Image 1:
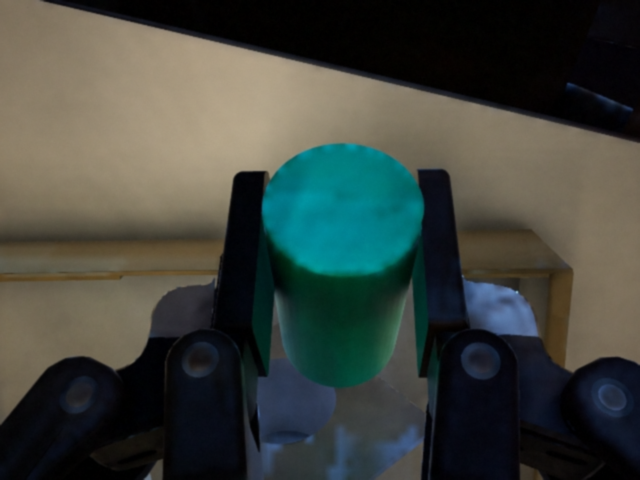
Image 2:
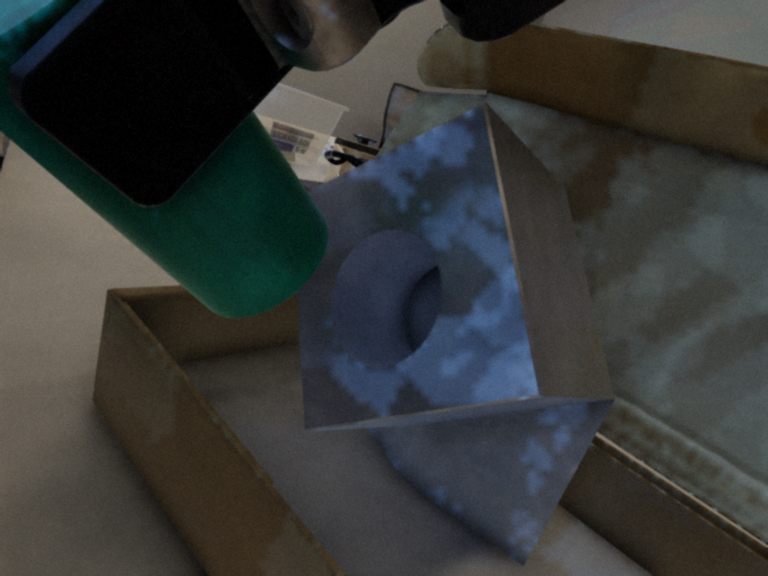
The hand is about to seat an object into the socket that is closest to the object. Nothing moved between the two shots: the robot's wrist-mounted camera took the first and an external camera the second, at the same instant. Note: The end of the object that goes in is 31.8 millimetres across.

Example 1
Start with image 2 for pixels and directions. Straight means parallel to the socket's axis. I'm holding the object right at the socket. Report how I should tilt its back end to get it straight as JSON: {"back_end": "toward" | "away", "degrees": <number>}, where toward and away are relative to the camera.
{"back_end": "away", "degrees": 6}
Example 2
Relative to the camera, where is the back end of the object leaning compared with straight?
Toward the camera
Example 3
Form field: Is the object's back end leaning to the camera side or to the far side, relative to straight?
The back end leans 6° to the camera side.
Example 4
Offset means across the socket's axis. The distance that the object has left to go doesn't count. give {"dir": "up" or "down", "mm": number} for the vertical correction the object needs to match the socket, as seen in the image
{"dir": "down", "mm": 1.4}
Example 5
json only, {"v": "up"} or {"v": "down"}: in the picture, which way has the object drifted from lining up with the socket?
{"v": "up"}
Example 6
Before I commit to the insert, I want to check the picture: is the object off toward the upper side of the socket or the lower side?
It's off toward the upper side in the picture.
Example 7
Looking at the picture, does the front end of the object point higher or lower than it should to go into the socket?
lower
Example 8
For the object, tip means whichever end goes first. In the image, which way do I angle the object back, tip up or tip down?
Tip up
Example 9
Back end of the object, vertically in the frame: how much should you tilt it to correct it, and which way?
25°, down
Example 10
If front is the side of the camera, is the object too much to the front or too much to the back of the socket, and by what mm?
Too much to the back, 16.7 mm.
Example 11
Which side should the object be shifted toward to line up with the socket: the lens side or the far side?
the lens side
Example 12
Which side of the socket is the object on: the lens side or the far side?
the far side
